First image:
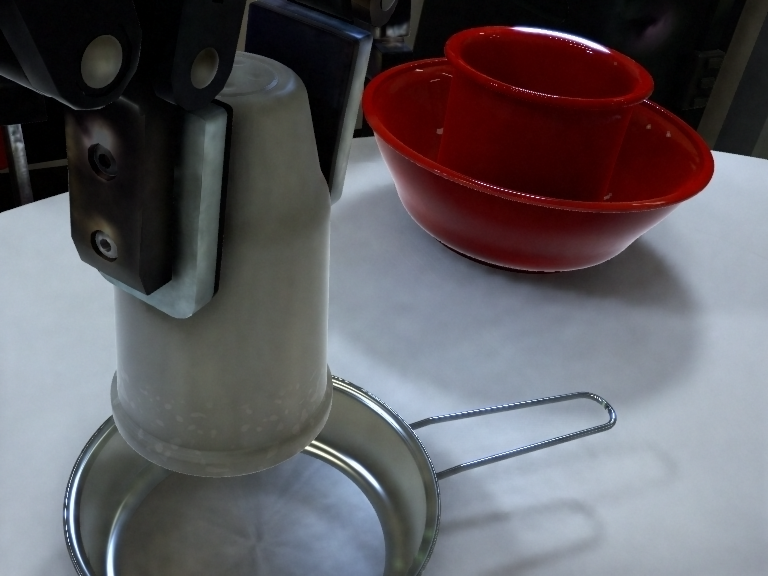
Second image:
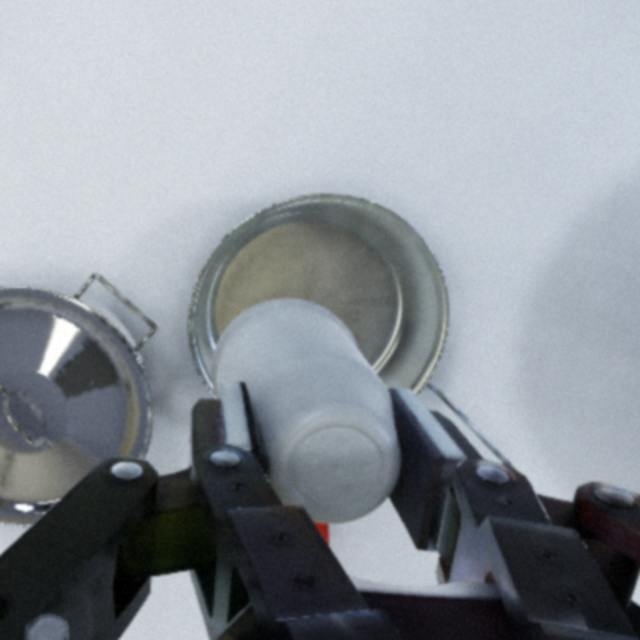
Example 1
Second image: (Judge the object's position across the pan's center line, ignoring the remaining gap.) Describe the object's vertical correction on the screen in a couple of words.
Move it up
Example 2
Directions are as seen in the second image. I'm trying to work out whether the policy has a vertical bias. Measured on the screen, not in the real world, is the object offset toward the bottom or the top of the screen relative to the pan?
Bottom
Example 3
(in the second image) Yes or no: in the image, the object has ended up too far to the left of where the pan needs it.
Yes
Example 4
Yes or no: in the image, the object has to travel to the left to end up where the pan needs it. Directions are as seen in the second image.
No
